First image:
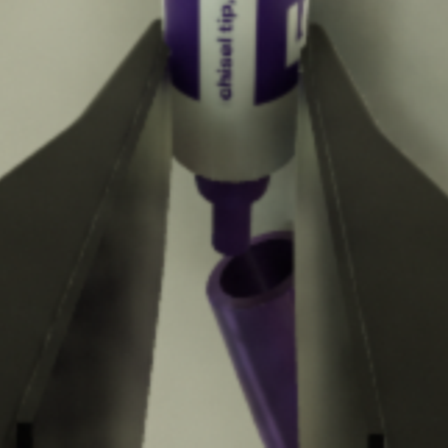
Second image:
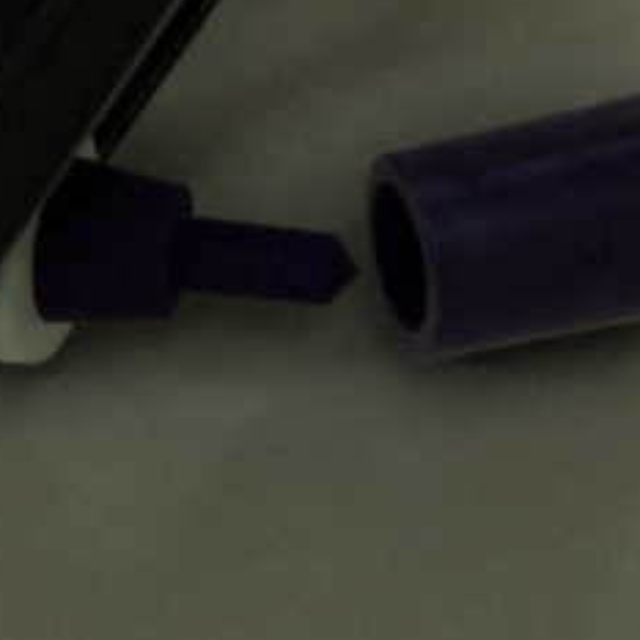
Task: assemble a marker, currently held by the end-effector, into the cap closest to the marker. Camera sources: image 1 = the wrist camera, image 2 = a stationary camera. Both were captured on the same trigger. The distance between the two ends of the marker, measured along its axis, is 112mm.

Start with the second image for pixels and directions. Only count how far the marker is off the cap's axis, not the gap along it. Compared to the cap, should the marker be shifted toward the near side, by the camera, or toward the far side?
Toward the far side, 2.5 mm.
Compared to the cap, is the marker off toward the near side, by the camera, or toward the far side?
Toward the near side, 2.5 mm.
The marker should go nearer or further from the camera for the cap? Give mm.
Further, 2.5 mm.
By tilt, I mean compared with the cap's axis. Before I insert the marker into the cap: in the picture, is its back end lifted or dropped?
Lifted
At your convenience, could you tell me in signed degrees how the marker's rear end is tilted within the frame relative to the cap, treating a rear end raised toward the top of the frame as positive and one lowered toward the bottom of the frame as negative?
+19.0°
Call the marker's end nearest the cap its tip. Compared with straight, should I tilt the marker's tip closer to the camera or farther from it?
Farther from the camera.
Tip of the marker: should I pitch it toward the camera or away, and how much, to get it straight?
Away, 17.3°
